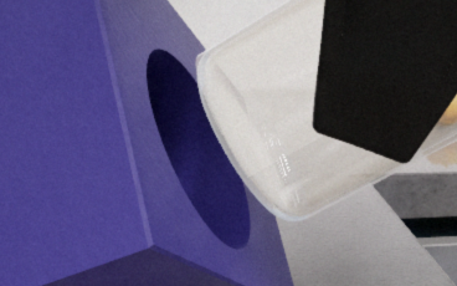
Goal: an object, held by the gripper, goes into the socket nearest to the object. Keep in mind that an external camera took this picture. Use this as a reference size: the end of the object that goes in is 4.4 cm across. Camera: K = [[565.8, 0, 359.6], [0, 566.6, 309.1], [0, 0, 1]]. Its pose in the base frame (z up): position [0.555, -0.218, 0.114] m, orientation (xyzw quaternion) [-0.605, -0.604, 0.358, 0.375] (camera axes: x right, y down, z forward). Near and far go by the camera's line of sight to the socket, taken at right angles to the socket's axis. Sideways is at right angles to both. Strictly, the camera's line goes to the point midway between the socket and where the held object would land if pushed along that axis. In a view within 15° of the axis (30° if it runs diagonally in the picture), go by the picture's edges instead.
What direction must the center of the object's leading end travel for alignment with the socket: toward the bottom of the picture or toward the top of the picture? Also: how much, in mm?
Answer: Up, 1.8 mm
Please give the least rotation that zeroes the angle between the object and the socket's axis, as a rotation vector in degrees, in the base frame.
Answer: [-8, 1, -2]
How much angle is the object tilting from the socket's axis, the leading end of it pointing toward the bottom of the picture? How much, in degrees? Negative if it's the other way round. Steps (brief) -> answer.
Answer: Leading end at (242, 148)
10 mm back along its center line: (278, 128)
If it were straight, that would be at (281, 134)
The difference has a component of 6.4 px toward the top of the picture
At about 4.42 px/mm, that's 6.4 / 4.42 = 1.4 mm
Its rear end leans asin(1.4 / 10) = 8° that way, so its leading end points toward the bottom of the picture
So: +8
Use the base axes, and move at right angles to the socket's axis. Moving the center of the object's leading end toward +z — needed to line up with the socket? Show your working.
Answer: Move toward the bottom of the picture ≈ -1.8 mm, along [0.12, 0.34, -0.93]
Move further from the camera ≈ -10.4 mm, along [-0.99, 0.04, -0.12]
z: -1.8 × -0.93 + -10.4 × -0.12 = 2.9 mm
So: Yes
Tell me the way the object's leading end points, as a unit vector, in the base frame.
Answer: [0.03, -0.88, -0.48]
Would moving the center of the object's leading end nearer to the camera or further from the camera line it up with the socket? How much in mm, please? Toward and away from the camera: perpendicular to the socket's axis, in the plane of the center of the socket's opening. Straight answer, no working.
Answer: Nearer, 10.4 mm
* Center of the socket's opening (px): (205, 153)
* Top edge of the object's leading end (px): (197, 68)
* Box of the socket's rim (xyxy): [146, 49, 250, 249]
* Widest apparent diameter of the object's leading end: 177 px
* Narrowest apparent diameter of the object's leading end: 38 px
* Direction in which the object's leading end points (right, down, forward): [-0.89, 0.43, 0.18]
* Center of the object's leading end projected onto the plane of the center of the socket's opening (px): (220, 156)
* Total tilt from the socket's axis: 8 degrees
